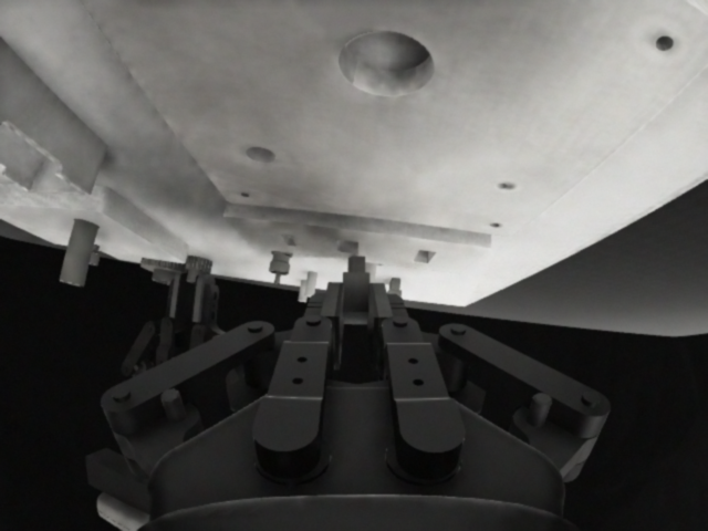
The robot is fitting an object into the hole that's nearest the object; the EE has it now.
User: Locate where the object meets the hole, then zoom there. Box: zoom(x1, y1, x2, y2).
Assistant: zoom(300, 220, 440, 360)
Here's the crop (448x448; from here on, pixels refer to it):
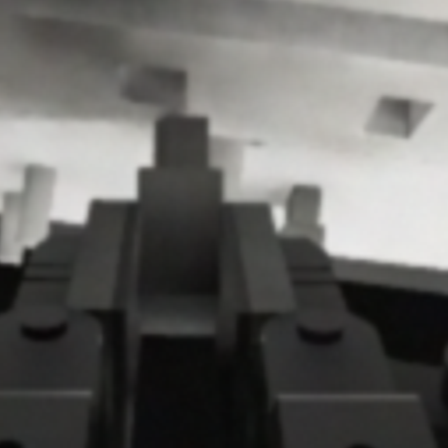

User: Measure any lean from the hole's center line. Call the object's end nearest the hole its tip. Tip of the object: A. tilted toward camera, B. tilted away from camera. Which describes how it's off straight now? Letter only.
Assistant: B

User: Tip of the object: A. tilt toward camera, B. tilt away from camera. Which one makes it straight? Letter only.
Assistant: A

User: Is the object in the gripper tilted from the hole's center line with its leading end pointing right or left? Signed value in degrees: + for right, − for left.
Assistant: -6

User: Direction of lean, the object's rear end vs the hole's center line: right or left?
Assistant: right

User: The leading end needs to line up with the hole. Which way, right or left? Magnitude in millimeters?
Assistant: left, 5.4 mm

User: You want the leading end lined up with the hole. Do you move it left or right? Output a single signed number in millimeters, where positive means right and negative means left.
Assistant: -5.4

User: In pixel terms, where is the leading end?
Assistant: (180, 139)

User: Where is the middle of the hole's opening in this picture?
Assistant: (150, 87)

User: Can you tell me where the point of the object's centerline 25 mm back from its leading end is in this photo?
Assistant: (178, 304)

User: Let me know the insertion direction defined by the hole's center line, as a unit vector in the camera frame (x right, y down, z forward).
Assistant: [0.13, -0.96, 0.23]

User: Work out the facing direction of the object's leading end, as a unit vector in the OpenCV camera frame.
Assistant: [0.02, -0.92, 0.40]

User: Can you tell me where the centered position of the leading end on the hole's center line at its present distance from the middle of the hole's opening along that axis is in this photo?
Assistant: (144, 134)

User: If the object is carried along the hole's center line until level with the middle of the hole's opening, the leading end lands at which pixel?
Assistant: (186, 92)
